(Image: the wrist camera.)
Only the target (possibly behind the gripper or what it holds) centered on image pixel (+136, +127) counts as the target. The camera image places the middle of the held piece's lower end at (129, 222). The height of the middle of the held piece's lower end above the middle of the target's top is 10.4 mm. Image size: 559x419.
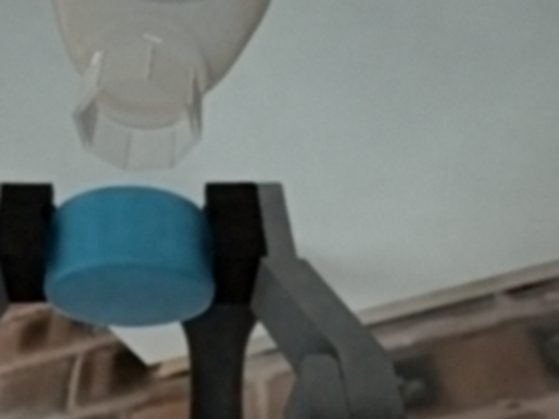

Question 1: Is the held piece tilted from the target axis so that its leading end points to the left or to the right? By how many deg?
Left, 7°
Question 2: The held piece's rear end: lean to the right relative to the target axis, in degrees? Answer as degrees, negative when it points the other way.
+7
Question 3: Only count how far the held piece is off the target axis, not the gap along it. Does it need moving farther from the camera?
No.
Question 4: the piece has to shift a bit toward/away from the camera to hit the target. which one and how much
toward, 15.6 mm
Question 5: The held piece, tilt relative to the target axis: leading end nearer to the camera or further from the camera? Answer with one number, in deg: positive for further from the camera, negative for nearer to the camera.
-13
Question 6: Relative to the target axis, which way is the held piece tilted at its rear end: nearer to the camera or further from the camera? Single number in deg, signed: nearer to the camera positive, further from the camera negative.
-13
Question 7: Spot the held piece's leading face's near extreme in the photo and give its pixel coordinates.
(137, 182)
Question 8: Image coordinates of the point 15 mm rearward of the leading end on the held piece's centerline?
(128, 299)
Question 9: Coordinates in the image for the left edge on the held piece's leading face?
(49, 219)
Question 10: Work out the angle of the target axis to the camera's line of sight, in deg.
43°
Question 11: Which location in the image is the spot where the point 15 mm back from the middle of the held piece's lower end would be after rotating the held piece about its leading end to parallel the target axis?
(120, 289)
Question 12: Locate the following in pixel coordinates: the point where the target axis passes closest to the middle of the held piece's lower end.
(130, 166)
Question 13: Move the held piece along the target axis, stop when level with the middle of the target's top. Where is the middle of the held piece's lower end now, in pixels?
(134, 183)
